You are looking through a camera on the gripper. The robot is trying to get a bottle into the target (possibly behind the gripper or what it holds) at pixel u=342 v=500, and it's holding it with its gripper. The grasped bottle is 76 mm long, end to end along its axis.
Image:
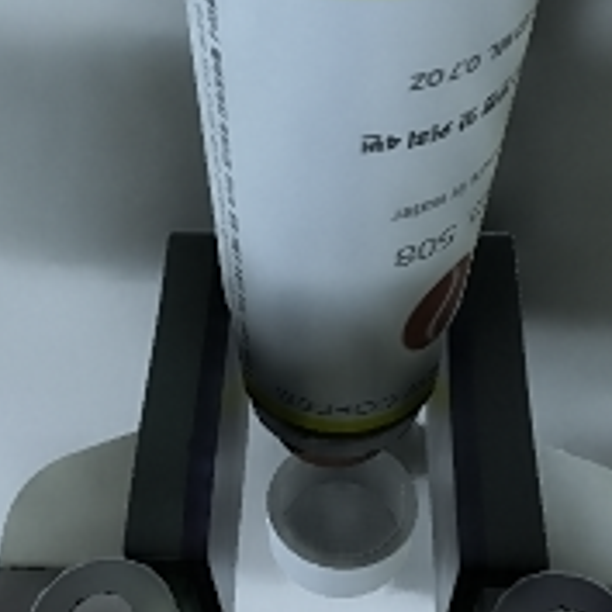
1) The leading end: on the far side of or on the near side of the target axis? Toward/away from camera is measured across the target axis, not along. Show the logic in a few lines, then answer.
Leading end at [334, 411], target at [342, 500]
Gap along the axis ≈ 18.2 mm
Pushed straight in, it lands at [330, 485]
Its miss has a component of 14.0 px to the far side
Scale that way ≈ 6.01 px/mm
Offset = 14.0 / 6.01 = 2.3 mm
Final answer: Far side

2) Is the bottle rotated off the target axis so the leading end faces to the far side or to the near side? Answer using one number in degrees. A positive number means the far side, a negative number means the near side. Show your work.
If it were straight, the bottle would be seen about 36° from end-on
It's seen about 29° from end-on
Its rear end leans 36 - 29 = 7° to the near side, so its leading end points to the far side
Final answer: 7

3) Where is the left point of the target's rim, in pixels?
[279, 496]

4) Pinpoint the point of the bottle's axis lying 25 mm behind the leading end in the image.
[341, 295]

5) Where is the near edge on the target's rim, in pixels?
[338, 557]

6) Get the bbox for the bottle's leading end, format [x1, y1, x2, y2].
[270, 357, 398, 469]

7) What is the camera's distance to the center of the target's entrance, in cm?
13.0 cm

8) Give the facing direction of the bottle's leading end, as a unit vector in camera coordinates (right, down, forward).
[0.01, 0.48, 0.88]

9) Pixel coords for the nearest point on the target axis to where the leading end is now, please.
[347, 427]
